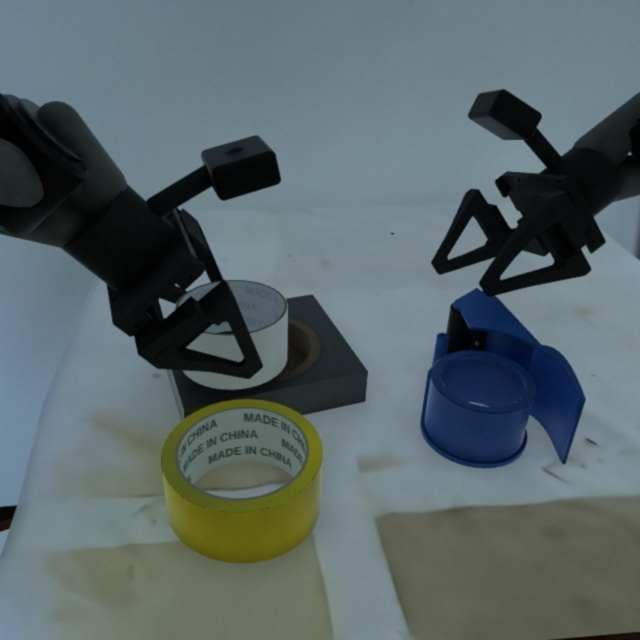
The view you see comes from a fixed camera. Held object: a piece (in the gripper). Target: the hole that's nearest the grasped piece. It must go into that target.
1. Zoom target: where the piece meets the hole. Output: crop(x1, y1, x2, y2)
crop(70, 210, 350, 490)
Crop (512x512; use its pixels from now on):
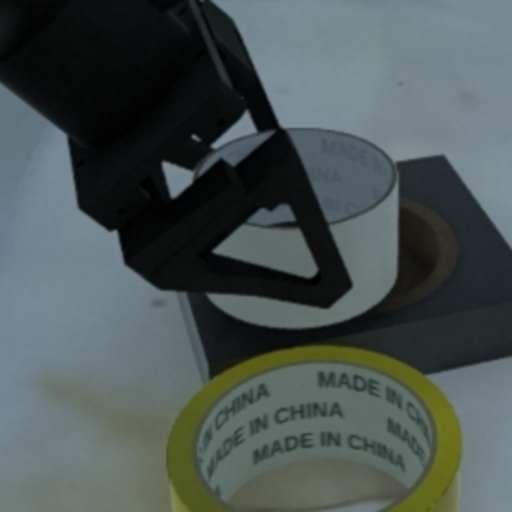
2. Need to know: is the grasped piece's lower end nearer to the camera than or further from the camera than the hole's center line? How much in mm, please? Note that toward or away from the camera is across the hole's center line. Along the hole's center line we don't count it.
19 mm nearer
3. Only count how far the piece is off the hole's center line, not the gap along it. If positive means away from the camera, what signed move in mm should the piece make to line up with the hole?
+19 mm
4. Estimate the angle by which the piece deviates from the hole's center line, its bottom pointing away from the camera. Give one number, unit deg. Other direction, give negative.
-1
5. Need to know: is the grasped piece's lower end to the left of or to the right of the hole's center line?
Left
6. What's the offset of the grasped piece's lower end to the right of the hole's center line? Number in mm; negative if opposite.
-19
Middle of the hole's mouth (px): (345, 248)
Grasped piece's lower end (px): (300, 269)
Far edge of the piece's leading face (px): (299, 217)
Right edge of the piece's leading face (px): (397, 265)
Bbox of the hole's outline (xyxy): [248, 197, 440, 305]
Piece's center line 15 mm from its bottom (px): (298, 239)
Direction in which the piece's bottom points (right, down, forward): [-0.03, 0.85, 0.52]
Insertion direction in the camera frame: [-0.03, 0.85, 0.53]
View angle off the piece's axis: 55 deg
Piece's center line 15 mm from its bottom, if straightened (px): (298, 239)
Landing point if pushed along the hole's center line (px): (300, 275)
